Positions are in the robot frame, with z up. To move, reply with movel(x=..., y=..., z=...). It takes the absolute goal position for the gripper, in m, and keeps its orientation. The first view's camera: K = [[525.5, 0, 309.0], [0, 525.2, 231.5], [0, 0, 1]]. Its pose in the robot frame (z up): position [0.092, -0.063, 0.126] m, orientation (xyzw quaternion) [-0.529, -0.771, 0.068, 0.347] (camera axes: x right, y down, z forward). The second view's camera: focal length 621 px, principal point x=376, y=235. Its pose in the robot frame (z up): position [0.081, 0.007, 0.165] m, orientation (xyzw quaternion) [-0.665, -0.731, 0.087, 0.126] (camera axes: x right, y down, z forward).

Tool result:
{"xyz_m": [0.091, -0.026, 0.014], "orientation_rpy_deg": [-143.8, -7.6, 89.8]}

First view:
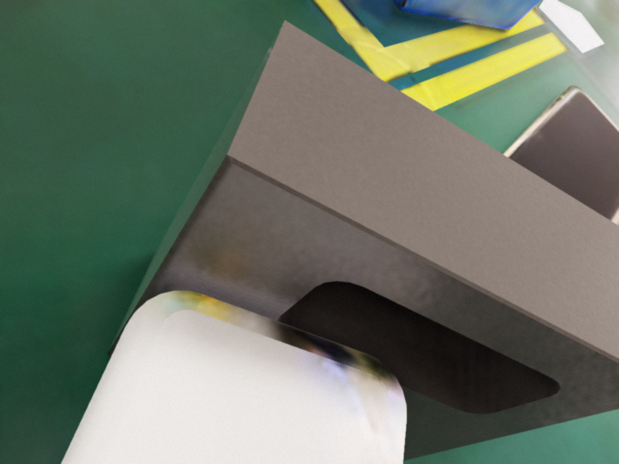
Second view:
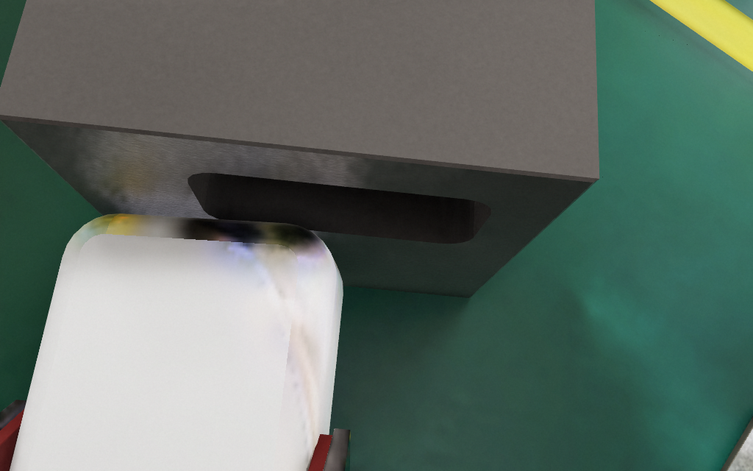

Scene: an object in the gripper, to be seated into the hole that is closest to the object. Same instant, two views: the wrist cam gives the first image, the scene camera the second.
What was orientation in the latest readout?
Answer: [-143.8, -7.6, 89.8]
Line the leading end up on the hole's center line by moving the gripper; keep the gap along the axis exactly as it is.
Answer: movel(x=0.091, y=0.004, z=0.030)
